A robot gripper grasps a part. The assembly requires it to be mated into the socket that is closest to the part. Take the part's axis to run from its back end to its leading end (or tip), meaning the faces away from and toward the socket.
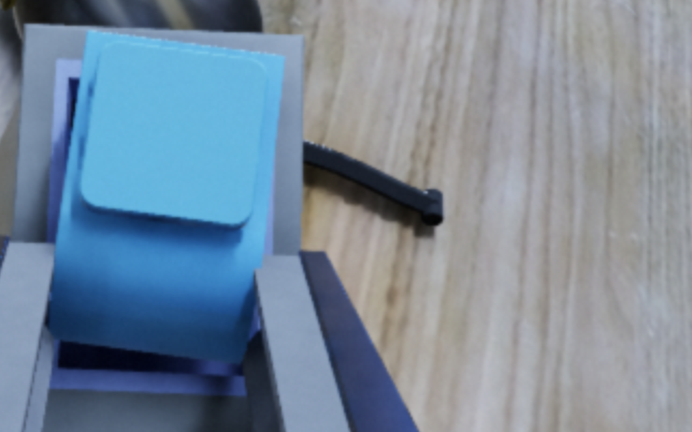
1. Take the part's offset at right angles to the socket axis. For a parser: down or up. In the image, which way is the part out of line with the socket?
up
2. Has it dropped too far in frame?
No
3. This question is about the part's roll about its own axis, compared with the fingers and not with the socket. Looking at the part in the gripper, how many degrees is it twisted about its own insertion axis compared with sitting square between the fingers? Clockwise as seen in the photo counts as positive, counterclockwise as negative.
5°
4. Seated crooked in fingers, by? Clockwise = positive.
+5°
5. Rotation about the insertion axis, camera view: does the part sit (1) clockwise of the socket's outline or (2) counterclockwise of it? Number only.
1
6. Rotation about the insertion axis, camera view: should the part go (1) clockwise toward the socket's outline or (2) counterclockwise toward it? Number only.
2
